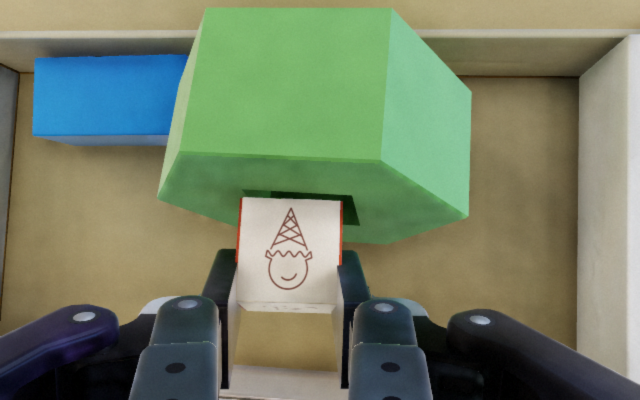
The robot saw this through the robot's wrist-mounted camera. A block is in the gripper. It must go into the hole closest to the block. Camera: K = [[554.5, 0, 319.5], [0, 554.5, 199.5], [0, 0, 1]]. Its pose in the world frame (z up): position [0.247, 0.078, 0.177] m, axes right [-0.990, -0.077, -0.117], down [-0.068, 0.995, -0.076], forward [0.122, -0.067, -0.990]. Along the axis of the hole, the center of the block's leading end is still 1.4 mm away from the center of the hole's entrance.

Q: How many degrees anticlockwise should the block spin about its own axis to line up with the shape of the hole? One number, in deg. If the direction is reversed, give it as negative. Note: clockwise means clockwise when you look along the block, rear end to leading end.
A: 9
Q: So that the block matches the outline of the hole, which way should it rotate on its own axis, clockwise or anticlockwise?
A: Anticlockwise
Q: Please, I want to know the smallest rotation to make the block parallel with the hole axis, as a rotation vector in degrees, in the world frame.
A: [1, 1, -4]
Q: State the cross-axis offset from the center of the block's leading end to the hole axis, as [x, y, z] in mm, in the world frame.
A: [-3.4, 0.1, -0.4]
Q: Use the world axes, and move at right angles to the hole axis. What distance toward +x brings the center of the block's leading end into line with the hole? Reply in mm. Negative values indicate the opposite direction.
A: -3
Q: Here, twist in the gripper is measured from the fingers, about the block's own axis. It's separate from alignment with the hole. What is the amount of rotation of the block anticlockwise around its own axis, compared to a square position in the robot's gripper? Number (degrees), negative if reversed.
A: 2
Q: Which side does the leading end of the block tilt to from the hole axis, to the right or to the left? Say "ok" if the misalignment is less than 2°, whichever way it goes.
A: Left
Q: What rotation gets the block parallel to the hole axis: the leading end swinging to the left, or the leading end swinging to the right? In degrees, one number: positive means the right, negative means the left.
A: 4
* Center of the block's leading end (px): [293, 212]
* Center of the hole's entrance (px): [305, 208]
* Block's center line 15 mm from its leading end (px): [290, 263]
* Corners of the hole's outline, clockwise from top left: [241, 189], [352, 195], [360, 225], [267, 219]
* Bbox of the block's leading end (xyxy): [239, 196, 343, 225]
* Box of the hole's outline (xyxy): [241, 189, 360, 225]
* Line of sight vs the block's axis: 75°
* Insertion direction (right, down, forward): [0.10, -0.95, 0.29]
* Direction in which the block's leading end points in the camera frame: [0.03, -0.96, 0.28]
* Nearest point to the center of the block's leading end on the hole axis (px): [304, 213]
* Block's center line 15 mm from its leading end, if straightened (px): [286, 262]
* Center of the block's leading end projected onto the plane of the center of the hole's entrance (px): [293, 207]
